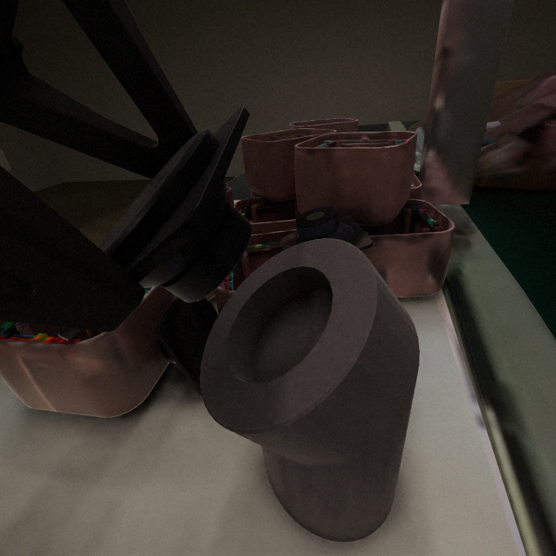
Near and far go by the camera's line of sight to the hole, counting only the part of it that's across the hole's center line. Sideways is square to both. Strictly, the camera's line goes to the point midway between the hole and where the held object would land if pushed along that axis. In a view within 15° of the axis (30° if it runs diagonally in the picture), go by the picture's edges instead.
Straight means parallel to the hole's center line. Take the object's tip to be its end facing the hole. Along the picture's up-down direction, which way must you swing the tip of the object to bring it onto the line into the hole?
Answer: Downward

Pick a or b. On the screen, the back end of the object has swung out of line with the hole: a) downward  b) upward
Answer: a

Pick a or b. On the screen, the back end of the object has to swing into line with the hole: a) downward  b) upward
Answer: b

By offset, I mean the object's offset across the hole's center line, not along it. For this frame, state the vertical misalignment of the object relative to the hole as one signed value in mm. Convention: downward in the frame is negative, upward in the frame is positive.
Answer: +2.1 mm

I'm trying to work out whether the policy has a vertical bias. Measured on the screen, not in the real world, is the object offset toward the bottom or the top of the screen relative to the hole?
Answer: Top

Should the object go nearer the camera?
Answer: No

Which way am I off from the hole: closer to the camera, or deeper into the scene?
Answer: Closer to the camera.

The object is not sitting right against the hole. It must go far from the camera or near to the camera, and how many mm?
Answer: Far from the camera, by 1.9 mm.

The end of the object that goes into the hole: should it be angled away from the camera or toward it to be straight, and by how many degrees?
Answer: Away from the camera, 3°

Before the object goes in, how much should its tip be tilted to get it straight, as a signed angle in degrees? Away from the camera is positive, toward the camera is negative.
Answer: +3°

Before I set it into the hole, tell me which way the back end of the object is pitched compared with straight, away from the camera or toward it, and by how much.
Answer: Away from the camera by 3°
